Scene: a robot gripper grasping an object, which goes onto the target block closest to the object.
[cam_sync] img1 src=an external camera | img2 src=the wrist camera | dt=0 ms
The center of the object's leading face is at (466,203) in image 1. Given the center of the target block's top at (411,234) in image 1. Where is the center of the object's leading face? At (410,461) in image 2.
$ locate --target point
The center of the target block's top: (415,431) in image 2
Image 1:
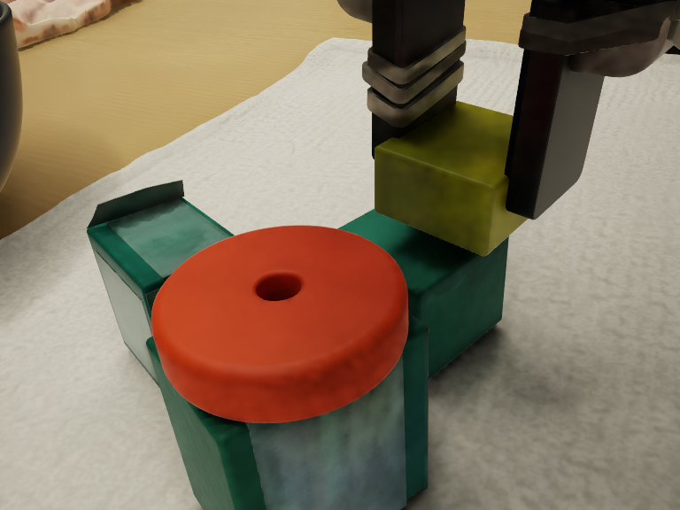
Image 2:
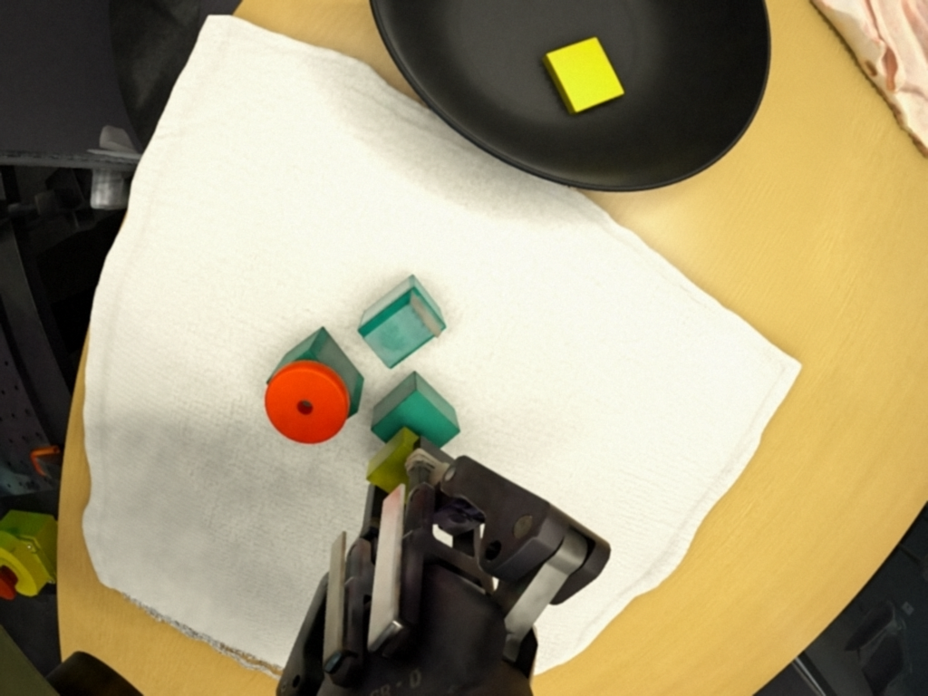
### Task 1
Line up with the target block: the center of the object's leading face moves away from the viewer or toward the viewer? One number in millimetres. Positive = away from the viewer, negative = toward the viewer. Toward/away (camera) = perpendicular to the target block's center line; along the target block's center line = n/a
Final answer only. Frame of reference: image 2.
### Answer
-11.2
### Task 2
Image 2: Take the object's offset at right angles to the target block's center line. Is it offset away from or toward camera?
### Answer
Away
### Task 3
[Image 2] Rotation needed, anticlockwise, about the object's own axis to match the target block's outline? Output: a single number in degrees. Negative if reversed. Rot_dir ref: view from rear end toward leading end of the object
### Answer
-5.0
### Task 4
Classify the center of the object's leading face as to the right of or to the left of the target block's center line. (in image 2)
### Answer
Left
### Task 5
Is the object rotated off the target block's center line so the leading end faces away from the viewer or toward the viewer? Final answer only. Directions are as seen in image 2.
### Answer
Toward
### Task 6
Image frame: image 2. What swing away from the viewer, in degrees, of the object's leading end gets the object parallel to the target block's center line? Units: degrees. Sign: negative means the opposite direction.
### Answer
+2.1
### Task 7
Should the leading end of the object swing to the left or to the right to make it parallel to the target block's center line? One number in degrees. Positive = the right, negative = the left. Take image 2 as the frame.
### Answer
-2.9
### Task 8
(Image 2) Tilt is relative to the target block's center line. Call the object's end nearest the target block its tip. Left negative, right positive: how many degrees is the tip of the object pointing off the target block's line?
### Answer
2.9°
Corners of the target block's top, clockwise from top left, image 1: (311,240), (405,189), (512,229), (418,294)
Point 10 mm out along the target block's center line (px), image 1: (410,194)
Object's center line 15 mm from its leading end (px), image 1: (472,137)
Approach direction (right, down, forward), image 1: [0.07, 0.84, 0.54]
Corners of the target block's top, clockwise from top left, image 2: (369,430), (416,388), (461,432), (415,470)
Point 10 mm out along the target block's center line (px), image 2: (416,442)
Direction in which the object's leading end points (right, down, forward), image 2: [-0.08, -0.35, 0.93]
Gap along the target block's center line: 8.7 mm
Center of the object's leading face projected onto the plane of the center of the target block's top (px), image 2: (409,451)
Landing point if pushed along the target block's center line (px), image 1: (464,238)
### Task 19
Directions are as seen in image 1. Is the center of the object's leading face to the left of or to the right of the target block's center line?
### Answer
Right
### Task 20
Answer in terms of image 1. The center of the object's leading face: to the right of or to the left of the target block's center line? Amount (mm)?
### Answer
Right, 11.6 mm
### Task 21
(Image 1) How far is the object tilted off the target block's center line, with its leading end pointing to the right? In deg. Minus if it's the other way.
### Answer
-2.6
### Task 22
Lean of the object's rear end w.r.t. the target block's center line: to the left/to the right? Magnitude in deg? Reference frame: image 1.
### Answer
Right, 2.6°
